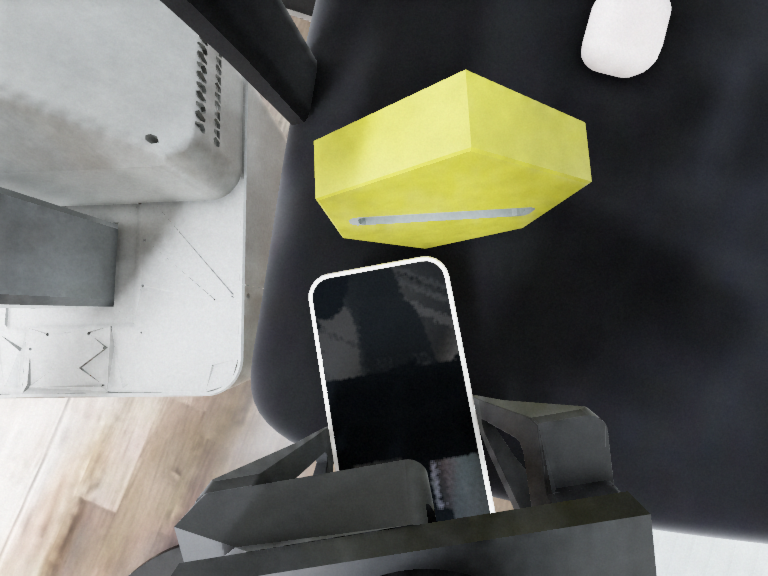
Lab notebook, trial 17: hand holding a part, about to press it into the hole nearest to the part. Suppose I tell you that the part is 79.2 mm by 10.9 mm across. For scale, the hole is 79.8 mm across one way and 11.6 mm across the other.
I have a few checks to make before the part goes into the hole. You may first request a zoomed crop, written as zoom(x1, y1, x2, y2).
zoom(150, 130, 560, 540)
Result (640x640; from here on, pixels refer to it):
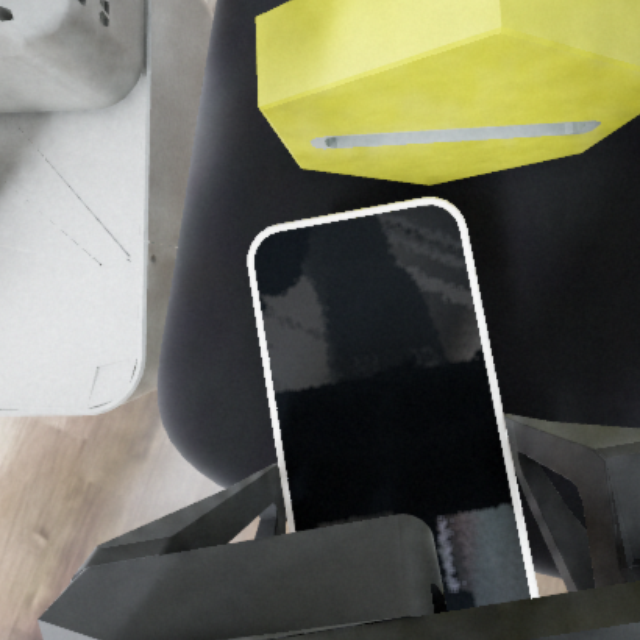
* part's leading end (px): (350, 211)
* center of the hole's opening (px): (452, 135)
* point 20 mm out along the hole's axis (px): (456, 198)
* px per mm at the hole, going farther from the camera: 1.1
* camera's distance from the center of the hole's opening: 15.4 cm
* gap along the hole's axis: 18.3 mm
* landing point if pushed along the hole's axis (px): (348, 162)
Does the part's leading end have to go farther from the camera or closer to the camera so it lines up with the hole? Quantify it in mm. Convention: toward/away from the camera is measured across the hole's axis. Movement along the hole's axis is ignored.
closer, 23.0 mm
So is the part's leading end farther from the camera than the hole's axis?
yes
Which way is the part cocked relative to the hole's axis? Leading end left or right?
left
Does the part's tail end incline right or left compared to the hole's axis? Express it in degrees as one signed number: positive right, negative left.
+7
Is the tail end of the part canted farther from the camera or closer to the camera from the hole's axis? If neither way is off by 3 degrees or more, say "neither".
neither
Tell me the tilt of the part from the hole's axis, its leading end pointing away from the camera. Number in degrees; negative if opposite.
-1
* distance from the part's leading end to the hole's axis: 42.3 mm
